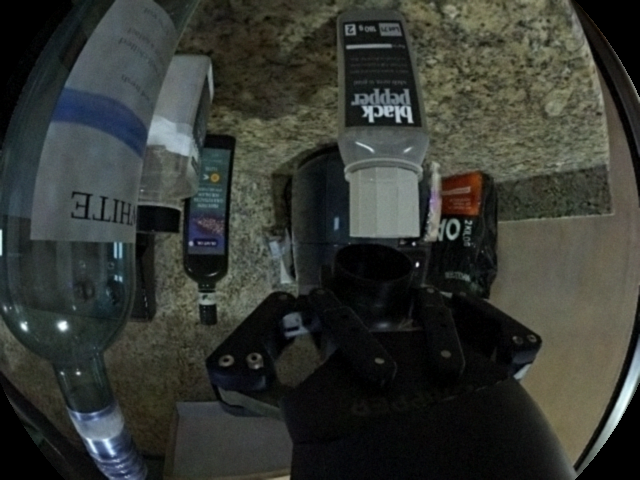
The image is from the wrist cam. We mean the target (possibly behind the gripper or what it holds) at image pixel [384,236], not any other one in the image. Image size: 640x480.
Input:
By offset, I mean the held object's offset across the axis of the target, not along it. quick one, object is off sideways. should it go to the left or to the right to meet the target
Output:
to the right
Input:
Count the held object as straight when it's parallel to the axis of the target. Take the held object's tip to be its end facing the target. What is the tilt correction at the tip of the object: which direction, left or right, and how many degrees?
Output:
Left, 7°
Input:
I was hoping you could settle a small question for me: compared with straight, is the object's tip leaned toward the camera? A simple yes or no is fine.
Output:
Yes
